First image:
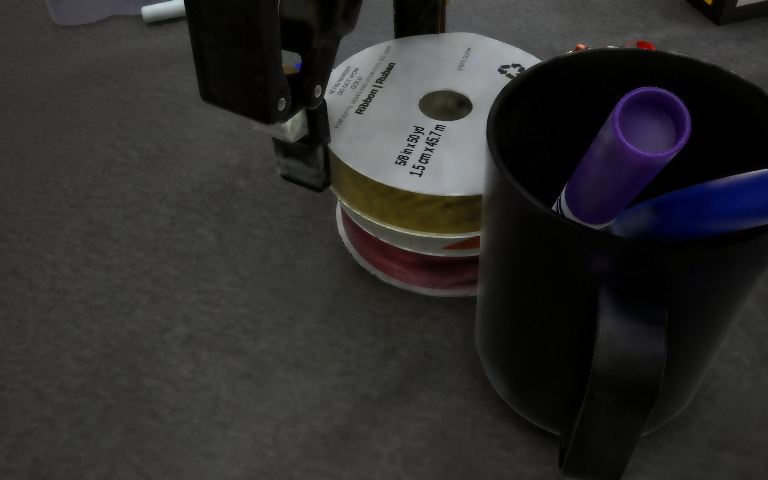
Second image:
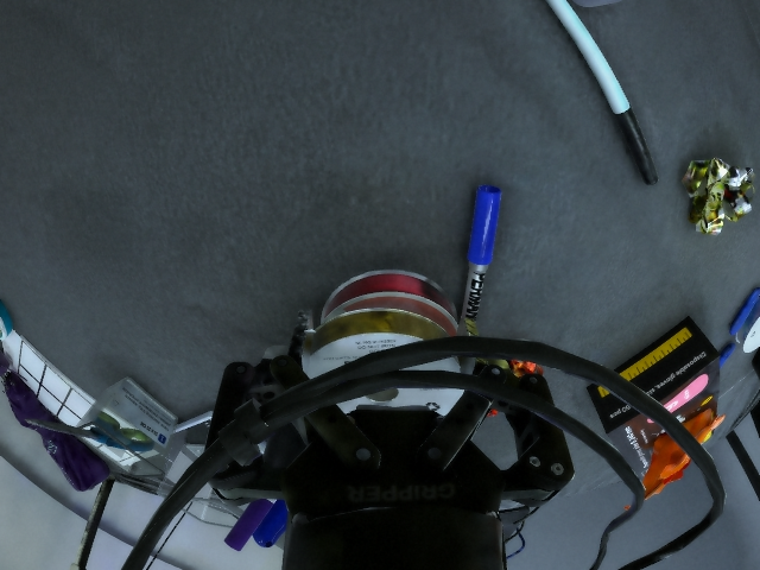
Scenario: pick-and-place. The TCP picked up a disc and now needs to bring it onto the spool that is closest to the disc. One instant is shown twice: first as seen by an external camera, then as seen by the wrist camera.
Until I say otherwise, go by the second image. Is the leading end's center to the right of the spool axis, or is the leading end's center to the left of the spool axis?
Left
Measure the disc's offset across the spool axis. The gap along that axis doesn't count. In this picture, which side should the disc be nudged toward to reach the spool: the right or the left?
It should be nudged toward the right.
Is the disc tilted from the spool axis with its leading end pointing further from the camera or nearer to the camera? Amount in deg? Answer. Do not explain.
2° nearer
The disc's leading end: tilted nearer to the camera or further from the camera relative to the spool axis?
Nearer
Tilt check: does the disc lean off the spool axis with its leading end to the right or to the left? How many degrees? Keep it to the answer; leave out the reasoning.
1° left
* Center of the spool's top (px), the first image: (449, 165)
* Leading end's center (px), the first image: (441, 148)
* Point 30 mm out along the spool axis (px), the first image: (451, 107)
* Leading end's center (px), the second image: (380, 366)
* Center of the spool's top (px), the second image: (388, 353)
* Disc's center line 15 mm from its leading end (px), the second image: (379, 385)
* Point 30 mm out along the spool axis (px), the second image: (388, 388)
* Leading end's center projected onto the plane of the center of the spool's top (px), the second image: (380, 351)
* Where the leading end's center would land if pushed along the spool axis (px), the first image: (441, 173)
